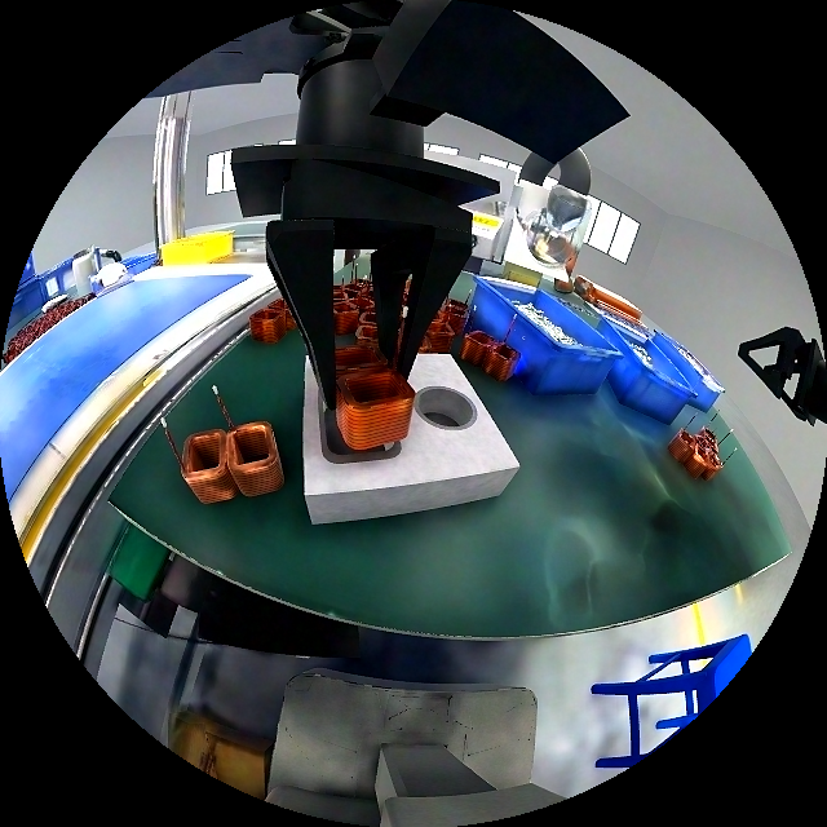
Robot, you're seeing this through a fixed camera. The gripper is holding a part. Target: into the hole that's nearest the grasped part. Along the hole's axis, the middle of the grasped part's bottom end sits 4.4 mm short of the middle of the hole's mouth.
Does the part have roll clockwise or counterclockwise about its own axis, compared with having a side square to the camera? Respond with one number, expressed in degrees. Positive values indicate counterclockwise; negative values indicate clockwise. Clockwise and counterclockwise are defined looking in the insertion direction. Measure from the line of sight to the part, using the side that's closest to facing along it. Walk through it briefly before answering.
Across its lower end, its midline runs from (332, 414) to (389, 403)
Square to the camera, that would run from (331, 408) to (392, 410)
So it's rolled about 20° counterclockwise
So: 20
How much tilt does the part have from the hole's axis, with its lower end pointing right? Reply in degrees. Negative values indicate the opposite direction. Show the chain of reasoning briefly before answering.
Lower end at (361, 409)
50 mm back along its center line: (367, 311)
If it were straight, that would be at (370, 314)
The difference has a component of 3.2 px left
At about 2.5 px/mm, that's 3.2 / 2.5 = 1.3 mm
Its rear end leans asin(1.3 / 50) = 1° that way, so its lower end points right
So: 1
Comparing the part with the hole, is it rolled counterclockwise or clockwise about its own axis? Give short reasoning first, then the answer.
Across its lower end, its midline runs from (332, 414) to (389, 403)
Matched to the hole, that would run from (331, 411) to (391, 407)
So it's rolled about 11° counterclockwise
So: counterclockwise
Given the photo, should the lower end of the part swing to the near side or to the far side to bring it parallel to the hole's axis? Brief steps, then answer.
If it were straight, the part would be seen about 48° from end-on
It's seen about 52° from end-on
Its rear end leans 52 - 48 = 4° to the far side, so its lower end points to the near side
So: far side
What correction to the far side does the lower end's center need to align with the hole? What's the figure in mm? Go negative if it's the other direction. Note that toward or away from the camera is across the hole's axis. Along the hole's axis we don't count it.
2.9
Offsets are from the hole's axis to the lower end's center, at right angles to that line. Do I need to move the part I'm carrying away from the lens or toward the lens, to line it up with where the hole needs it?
I need to move it away from the lens.
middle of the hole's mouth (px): (354, 411)
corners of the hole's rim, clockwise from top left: (322, 380), (376, 378), (397, 450), (326, 456)
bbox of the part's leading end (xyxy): [324, 379, 408, 450]
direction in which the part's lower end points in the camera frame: [-0.14, 0.78, 0.61]
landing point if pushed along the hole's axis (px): (361, 415)
